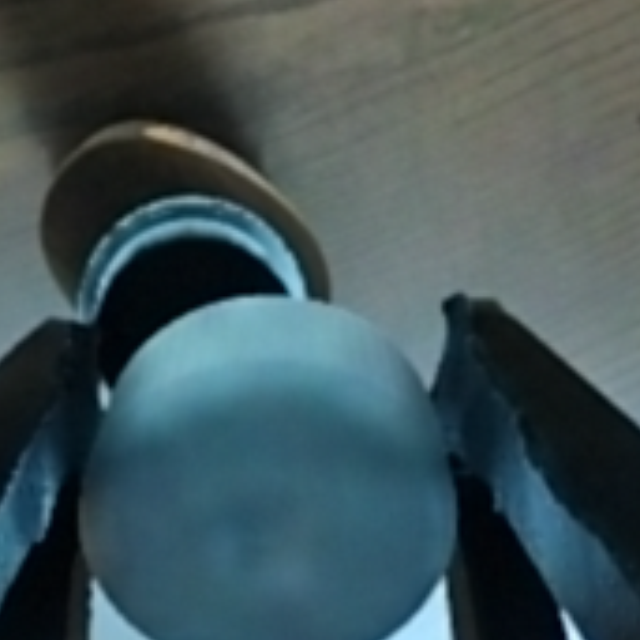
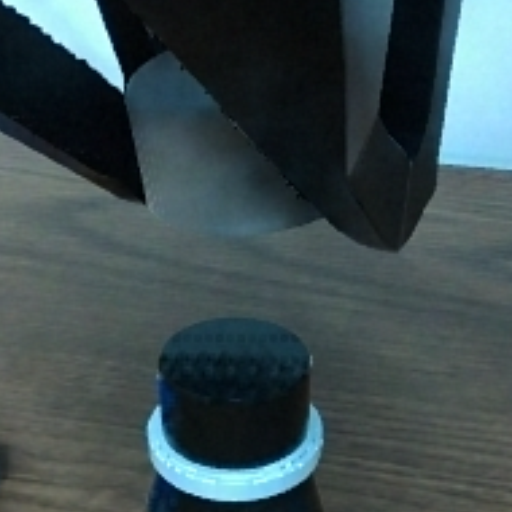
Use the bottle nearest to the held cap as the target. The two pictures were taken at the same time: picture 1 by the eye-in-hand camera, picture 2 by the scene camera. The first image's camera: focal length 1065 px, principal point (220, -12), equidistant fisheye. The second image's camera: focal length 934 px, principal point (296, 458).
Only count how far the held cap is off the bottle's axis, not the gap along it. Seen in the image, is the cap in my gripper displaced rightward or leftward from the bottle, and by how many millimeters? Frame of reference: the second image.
Rightward, 3 mm

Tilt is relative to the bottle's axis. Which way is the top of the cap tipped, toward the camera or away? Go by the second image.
toward

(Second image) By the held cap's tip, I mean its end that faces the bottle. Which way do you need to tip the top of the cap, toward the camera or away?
away

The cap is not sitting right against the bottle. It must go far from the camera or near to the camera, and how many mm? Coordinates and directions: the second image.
Far from the camera, by 5 mm.

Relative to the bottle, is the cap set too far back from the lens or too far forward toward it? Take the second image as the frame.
Too far forward toward the lens, 5 mm.

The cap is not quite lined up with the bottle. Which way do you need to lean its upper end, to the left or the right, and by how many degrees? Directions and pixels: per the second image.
To the right, 8°
